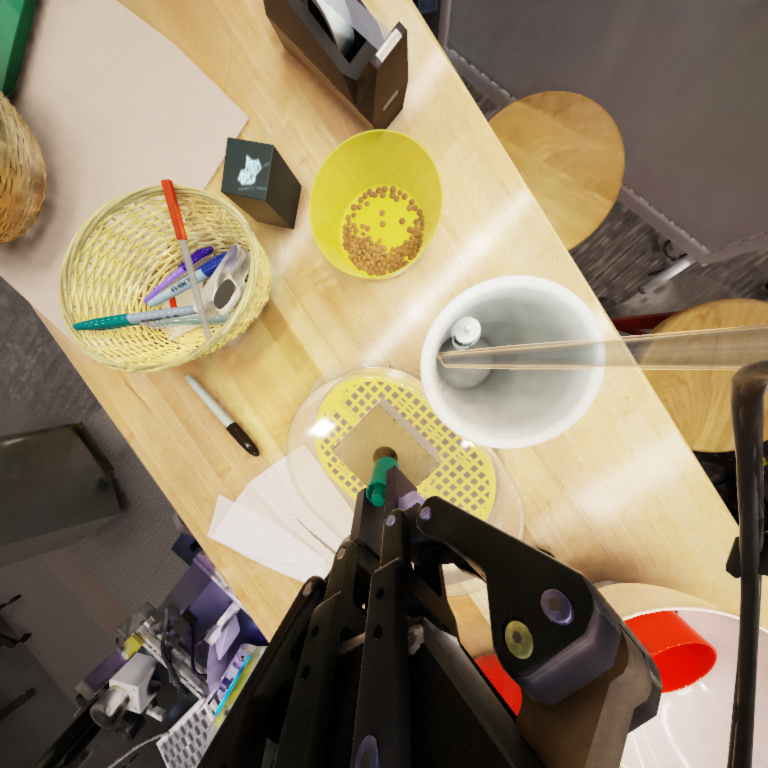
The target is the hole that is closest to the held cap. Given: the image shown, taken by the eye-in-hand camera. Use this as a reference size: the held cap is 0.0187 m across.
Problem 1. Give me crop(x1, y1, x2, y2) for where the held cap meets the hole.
crop(330, 430, 430, 530)
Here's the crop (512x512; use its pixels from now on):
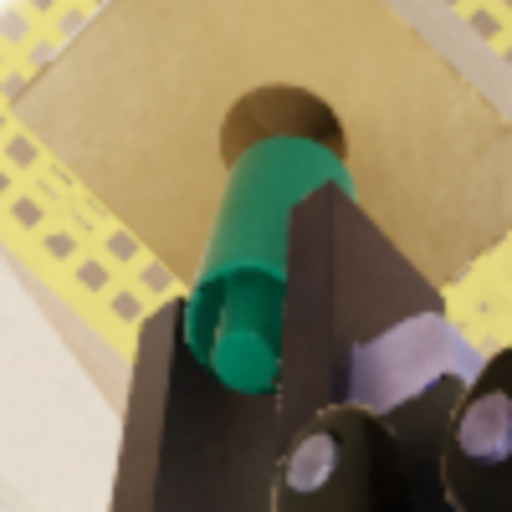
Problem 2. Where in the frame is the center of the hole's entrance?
[282, 145]
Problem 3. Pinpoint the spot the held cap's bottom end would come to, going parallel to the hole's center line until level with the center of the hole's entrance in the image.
[304, 149]
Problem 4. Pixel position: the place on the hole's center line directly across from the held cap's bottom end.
[267, 194]
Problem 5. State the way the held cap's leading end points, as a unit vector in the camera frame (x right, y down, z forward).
[0.15, -0.13, 0.98]
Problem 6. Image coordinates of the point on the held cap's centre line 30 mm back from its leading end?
[255, 330]
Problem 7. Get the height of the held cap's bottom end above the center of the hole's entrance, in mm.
16 mm
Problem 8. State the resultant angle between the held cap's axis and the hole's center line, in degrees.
1°
